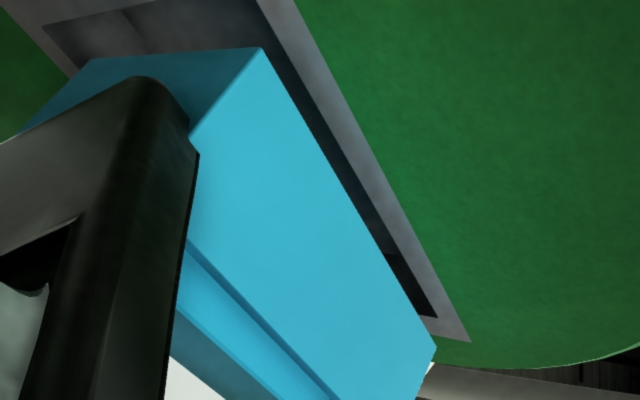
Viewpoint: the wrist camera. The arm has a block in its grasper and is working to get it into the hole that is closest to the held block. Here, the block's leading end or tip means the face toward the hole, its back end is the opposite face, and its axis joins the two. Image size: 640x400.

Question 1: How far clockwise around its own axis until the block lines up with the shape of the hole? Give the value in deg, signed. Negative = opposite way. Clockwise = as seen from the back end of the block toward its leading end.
0
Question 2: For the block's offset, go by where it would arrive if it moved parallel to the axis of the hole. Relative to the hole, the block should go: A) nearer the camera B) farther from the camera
B
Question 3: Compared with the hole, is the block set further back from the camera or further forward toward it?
Further forward
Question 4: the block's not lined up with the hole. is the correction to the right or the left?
to the left
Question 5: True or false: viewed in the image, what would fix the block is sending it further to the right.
False
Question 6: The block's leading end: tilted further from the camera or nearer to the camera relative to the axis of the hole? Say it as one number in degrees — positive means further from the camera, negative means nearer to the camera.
-2
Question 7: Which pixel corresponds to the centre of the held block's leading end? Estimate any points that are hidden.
(286, 221)
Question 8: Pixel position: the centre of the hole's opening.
(267, 193)
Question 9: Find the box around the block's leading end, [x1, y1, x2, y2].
[90, 45, 437, 347]
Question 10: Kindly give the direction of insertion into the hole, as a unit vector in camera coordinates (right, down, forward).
[0.39, -0.78, 0.48]
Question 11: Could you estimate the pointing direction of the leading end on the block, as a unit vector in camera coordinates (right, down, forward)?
[0.47, -0.76, 0.45]
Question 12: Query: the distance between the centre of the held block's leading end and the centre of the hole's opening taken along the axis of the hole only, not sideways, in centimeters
0.4 cm
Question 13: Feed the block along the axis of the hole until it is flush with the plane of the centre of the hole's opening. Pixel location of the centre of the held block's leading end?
(296, 203)
